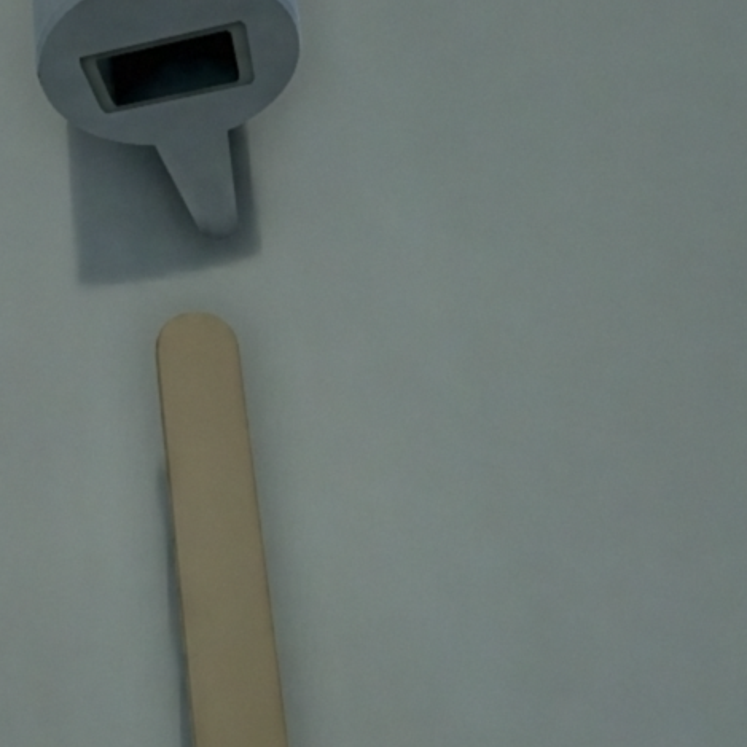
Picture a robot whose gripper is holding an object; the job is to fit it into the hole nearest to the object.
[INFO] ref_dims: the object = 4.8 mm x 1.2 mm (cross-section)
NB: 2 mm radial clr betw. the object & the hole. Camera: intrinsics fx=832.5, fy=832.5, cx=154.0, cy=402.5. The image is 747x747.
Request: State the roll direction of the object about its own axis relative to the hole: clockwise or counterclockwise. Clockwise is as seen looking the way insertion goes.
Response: Clockwise
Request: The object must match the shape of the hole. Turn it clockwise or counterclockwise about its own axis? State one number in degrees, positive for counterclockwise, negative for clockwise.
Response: 16.2
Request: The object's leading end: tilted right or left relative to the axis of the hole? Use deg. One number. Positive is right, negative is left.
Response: -0.3
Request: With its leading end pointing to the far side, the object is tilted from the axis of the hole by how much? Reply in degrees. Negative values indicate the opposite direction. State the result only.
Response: -0.2
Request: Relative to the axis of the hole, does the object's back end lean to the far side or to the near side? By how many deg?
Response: 0.2 degrees to the far side
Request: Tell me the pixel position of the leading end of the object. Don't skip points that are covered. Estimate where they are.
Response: [192, 314]
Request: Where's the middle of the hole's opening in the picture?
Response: [169, 70]
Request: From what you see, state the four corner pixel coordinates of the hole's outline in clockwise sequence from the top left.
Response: [93, 59], [231, 29], [240, 80], [114, 107]
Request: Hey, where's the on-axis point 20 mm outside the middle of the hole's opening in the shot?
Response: [199, 362]
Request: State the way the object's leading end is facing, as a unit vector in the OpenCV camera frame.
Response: [-0.09, -0.96, 0.27]
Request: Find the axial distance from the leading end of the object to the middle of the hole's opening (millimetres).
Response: 17
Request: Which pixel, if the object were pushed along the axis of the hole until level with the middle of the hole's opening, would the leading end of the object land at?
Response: [167, 69]
